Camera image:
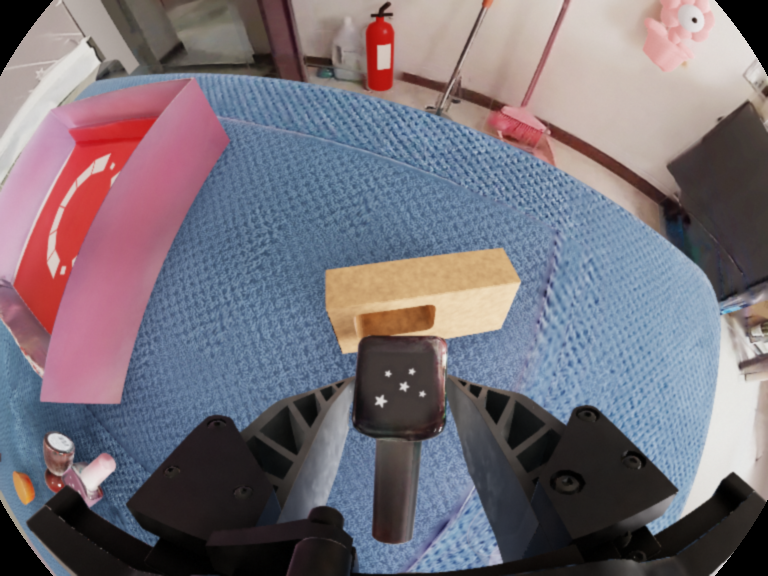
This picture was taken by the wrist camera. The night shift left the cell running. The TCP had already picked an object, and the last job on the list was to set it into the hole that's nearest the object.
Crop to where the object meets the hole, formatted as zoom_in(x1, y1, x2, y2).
zoom_in(230, 216, 590, 576)
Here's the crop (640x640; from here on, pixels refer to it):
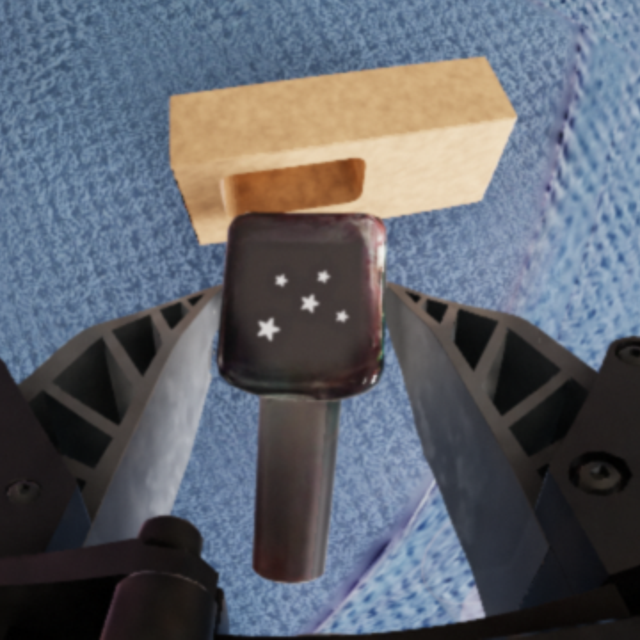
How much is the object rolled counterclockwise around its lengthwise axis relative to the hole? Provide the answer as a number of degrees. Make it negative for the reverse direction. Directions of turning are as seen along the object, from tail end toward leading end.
+8
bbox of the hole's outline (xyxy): [216, 155, 367, 220]
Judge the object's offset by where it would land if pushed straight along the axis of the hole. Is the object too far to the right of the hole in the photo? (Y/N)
Y
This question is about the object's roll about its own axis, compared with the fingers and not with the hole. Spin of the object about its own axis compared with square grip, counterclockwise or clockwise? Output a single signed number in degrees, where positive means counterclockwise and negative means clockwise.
+8
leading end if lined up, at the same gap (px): (301, 234)
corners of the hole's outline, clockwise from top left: (216, 176), (367, 155), (361, 200), (227, 220)
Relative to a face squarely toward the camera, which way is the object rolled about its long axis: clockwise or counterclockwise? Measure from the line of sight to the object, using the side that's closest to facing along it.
counterclockwise
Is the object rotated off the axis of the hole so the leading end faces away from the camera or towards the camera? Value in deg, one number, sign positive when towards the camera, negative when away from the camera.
+14
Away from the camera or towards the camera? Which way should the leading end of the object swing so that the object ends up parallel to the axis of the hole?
away
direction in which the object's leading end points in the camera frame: [0.06, -0.90, 0.43]
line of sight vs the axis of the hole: 57 degrees
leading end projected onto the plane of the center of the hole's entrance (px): (301, 178)
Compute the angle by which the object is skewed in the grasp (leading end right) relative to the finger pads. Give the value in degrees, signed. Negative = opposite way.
+4
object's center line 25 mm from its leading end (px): (304, 335)
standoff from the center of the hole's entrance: 12.4 mm
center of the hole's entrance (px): (293, 190)
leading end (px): (309, 223)
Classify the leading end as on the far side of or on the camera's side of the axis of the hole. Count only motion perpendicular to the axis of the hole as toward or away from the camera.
camera's side
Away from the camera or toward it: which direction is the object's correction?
Away from the camera.
